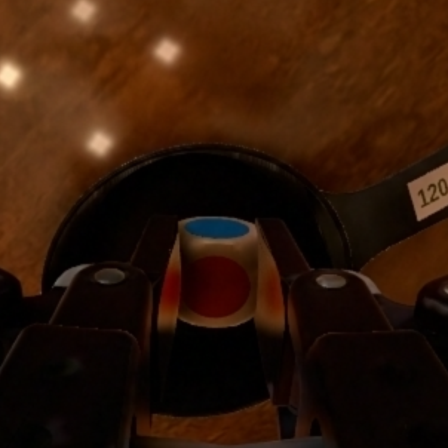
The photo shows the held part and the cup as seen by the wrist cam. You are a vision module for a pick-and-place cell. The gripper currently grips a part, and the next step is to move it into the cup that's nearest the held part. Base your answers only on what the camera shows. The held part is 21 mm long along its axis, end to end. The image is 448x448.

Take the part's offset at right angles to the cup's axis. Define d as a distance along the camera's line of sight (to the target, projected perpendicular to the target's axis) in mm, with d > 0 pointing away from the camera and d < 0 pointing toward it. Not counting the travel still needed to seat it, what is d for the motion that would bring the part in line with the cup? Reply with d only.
12.4
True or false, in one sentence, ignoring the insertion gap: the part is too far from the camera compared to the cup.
False, it is not too far from the camera.
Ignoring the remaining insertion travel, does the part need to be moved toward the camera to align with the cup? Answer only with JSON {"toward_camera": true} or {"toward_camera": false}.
{"toward_camera": false}
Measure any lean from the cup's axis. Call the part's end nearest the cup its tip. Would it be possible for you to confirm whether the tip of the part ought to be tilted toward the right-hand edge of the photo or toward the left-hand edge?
It ought to be tilted toward the left-hand edge.
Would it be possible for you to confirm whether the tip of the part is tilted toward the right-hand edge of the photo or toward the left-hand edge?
It is tilted toward the right-hand edge.
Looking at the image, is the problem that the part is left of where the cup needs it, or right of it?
It's right of it.
